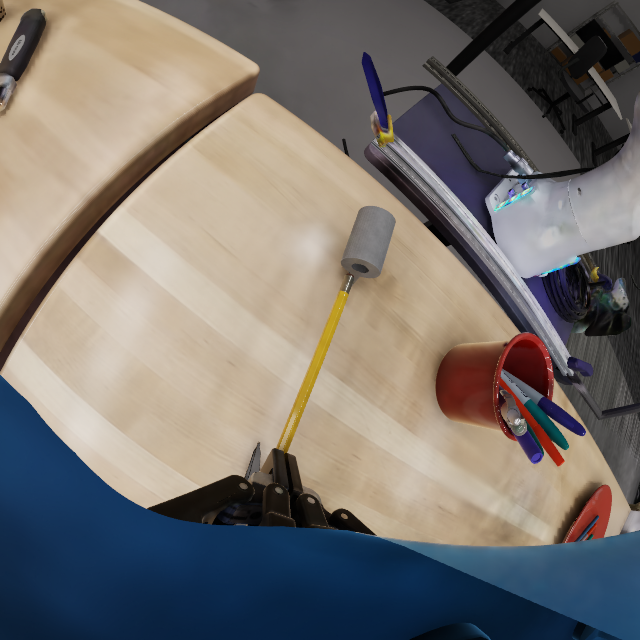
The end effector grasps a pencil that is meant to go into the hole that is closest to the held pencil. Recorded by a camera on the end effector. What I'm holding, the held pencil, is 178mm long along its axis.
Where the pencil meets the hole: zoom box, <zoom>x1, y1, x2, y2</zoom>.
<zoom>320, 240, 420, 340</zoom>
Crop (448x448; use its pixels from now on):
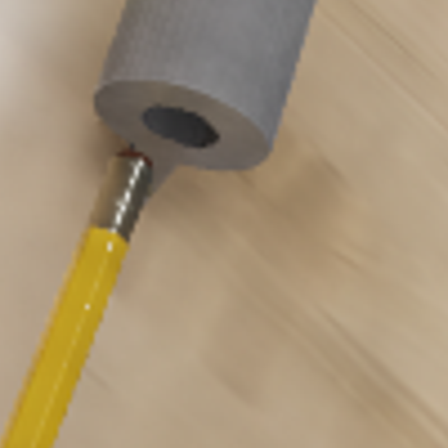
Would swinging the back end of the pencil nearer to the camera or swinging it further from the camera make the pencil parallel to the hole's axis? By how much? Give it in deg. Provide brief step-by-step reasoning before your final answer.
If it were straight, the pencil would be seen about 68° from end-on
It's seen about 63° from end-on
Its back end leans 68 - 63 = 5° nearer to the camera, so its leading end points further from the camera
Answer: further, 5°
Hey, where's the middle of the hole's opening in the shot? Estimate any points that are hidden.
x=180, y=127
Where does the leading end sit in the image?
x=136, y=158
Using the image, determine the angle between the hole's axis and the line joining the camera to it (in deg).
66°
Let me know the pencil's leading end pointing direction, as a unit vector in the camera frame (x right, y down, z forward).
[0.36, -0.88, 0.31]
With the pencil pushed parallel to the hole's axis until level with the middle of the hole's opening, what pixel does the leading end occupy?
x=149, y=119
